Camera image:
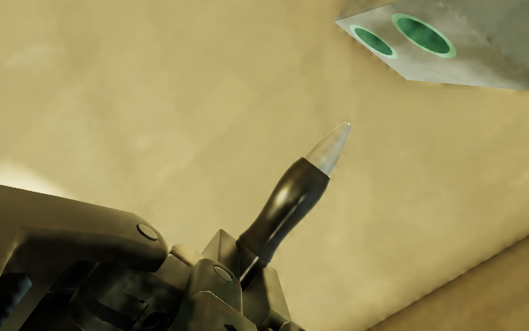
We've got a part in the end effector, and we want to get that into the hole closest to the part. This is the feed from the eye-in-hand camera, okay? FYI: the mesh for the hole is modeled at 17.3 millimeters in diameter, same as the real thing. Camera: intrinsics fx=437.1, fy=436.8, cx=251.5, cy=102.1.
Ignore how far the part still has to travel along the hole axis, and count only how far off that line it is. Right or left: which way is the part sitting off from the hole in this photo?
left
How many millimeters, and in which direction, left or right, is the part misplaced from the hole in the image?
2.0 mm, left
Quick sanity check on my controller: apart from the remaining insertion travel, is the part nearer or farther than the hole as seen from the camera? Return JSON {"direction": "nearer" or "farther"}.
{"direction": "farther"}
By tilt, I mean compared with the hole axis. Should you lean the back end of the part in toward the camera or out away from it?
away
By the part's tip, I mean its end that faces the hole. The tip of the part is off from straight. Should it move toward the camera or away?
toward
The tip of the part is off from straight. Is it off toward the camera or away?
away
